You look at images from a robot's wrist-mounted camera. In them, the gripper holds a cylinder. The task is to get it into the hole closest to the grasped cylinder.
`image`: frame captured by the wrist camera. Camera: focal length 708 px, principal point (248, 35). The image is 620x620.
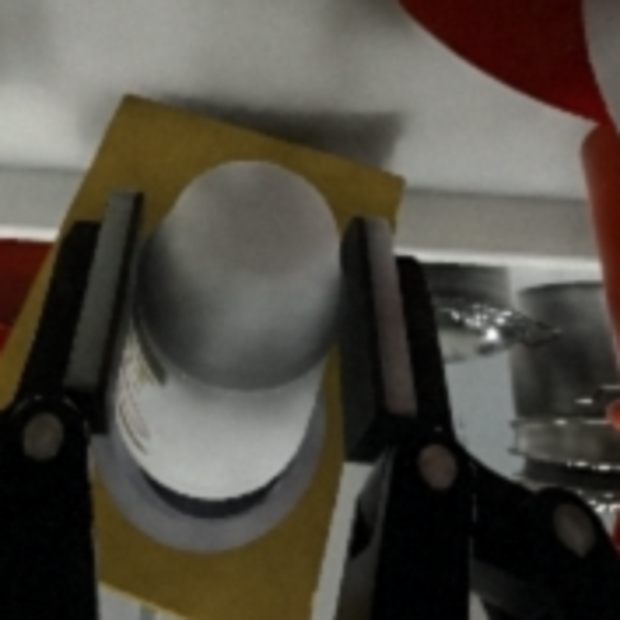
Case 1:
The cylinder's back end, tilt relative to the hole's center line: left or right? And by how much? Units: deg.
Right, 8 degrees
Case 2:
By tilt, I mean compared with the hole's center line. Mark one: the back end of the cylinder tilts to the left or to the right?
right
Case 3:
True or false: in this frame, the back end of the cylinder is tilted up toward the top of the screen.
True
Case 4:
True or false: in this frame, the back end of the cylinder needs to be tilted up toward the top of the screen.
False
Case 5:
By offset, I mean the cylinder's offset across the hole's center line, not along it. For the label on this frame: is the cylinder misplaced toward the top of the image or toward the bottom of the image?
Top
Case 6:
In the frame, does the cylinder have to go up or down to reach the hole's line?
It has to go down in the frame.
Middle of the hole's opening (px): (208, 407)
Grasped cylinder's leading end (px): (213, 386)
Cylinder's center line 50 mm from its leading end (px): (243, 277)
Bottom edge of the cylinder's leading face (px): (213, 500)
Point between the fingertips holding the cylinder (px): (244, 223)
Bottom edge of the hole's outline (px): (205, 524)
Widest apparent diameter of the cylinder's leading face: 205 px
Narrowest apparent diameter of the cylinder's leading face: 194 px
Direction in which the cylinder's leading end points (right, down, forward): [-0.14, 0.74, 0.66]
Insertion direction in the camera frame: [-0.01, 0.54, 0.84]
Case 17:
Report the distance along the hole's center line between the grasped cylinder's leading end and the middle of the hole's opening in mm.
Hard to tell from nearly end-on: about 0 to 16 mm. A look from the side would help.
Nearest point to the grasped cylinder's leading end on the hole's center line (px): (207, 403)
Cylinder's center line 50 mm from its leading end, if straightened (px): (204, 351)
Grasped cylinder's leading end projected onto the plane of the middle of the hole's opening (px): (214, 391)
